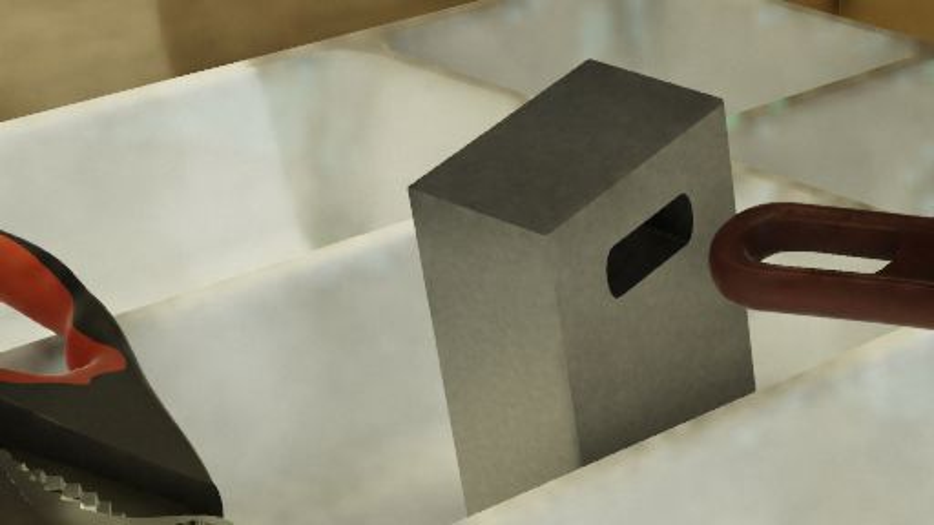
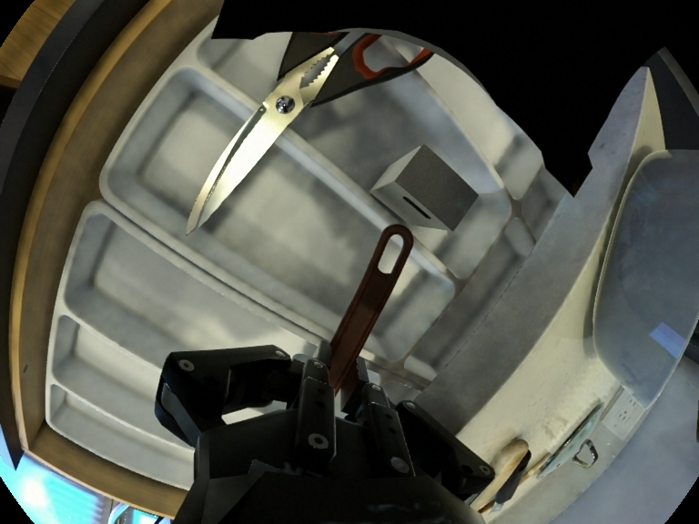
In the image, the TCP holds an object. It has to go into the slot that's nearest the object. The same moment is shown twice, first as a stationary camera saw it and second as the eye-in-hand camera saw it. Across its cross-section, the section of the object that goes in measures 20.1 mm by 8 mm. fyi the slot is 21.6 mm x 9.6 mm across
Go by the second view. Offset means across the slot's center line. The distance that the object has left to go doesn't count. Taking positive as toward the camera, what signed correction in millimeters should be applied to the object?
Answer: -5 mm
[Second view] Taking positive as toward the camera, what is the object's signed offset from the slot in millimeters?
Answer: +5 mm
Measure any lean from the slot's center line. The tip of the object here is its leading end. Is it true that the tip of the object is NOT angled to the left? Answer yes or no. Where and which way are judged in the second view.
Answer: no
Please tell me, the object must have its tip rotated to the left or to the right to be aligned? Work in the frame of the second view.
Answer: To the right.
